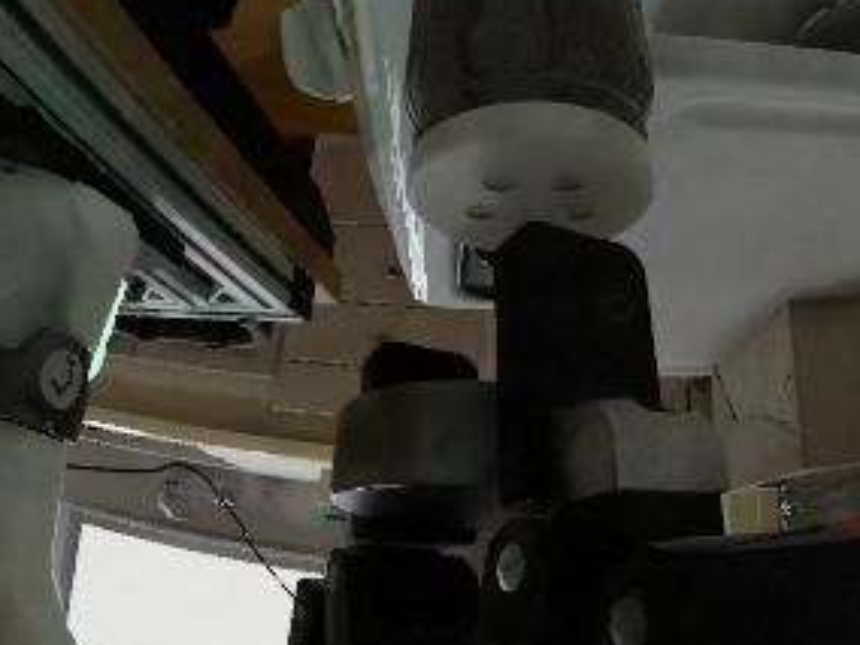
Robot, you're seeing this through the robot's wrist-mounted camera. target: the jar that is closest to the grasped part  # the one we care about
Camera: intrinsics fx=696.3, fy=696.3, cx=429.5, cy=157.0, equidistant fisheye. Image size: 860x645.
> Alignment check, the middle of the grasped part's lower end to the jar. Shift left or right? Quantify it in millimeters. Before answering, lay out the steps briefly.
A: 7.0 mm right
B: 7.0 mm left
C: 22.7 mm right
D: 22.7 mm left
Leading end at (480, 425), jar at (530, 205)
Gap along the axis ≈ 32.1 mm
Pushed straight on, it lands at (487, 239)
Its miss has a component of 42.9 px left
Scale that way ≈ 6.12 px/mm
Offset = 42.9 / 6.12 = 7.0 mm
=> A
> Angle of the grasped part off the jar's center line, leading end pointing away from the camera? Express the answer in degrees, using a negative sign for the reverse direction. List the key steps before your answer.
If it were straight, the grasped part would be seen about 80° from end-on
It's seen about 74° from end-on
Its rear end leans 80 - 74 = 6° toward the camera, so its leading end points away from the camera
=> 6
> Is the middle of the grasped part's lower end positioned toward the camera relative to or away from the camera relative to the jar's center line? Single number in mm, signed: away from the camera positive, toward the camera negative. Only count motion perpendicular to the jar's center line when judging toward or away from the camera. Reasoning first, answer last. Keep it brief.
Leading end at (480, 425), jar at (530, 205)
Gap along the axis ≈ 32.1 mm
Pushed straight on, it lands at (487, 239)
Its miss has a component of 34.3 px away from the camera
Scale that way ≈ 2.74 px/mm
Offset = 34.3 / 2.74 = 12.5 mm
=> 12.5
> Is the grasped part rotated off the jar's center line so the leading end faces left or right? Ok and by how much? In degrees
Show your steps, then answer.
Leading end at (480, 425)
10 mm back along its center line: (478, 487)
If it were straight, that would be at (477, 488)
The difference has a component of 1.0 px right
At about 6.69 px/mm, that's 1.0 / 6.69 = 0.1 mm
Its rear end leans asin(0.1 / 10) = 1° that way, so its leading end points left
=> Left, 1°
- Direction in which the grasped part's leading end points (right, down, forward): [0.06, -0.78, 0.62]
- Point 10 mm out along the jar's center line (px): (530, 264)
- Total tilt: 6°
